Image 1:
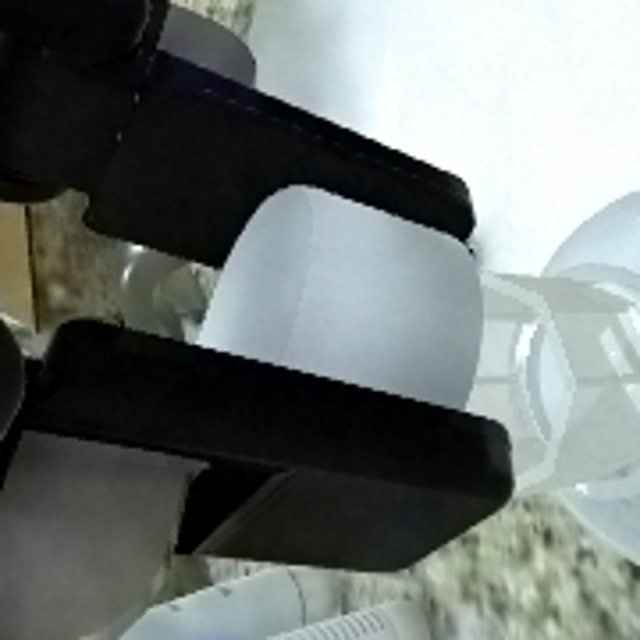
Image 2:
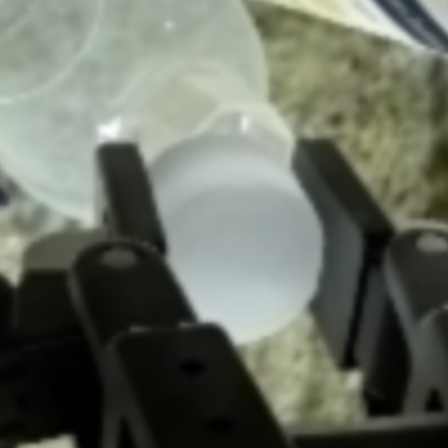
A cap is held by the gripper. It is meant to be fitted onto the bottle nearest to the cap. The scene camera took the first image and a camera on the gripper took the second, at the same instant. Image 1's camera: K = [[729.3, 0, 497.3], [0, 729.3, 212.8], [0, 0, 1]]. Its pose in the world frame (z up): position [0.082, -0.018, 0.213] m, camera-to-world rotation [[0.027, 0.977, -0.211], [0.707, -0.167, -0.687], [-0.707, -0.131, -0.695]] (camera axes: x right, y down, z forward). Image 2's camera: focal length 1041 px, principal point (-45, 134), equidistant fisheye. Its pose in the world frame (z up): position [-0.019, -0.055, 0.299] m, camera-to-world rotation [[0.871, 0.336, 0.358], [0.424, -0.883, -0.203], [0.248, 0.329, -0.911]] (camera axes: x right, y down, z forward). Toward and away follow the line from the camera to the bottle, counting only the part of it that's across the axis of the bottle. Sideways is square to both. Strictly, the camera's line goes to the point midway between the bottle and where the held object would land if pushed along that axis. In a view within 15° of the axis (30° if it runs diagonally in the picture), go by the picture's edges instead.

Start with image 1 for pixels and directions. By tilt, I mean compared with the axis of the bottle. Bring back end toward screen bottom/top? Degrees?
Toward screen bottom, 13.8°
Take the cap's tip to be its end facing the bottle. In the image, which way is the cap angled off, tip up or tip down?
Tip down
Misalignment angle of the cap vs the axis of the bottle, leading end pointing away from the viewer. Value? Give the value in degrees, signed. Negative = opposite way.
-9.4
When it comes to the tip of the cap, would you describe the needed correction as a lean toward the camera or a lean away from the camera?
Away
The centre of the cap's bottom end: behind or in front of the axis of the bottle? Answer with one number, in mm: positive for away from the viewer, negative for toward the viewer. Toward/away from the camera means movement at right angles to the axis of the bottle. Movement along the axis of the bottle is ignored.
+8.1
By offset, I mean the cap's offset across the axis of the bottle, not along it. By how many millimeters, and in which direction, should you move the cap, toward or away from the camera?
8.1 mm toward the camera
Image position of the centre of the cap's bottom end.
(406, 361)
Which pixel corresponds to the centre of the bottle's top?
(486, 384)
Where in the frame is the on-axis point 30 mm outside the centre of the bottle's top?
(204, 396)
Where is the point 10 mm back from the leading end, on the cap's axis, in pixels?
(322, 338)
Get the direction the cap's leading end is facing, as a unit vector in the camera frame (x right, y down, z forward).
[0.80, 0.33, 0.51]
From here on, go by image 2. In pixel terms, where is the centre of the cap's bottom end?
(213, 213)
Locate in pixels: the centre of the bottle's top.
(236, 165)
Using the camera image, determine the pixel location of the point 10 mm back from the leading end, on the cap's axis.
(225, 242)
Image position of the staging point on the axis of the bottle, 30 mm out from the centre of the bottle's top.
(335, 240)
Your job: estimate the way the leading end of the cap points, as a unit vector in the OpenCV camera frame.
[0.04, -0.37, 0.93]
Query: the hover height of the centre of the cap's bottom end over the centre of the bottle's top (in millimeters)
4.3 mm
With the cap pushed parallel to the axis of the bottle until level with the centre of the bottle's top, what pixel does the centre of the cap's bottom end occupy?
(202, 203)
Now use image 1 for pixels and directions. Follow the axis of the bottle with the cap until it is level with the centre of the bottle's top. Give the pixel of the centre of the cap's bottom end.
(436, 360)
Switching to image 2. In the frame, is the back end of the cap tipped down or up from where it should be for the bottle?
down
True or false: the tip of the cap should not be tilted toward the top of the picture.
True
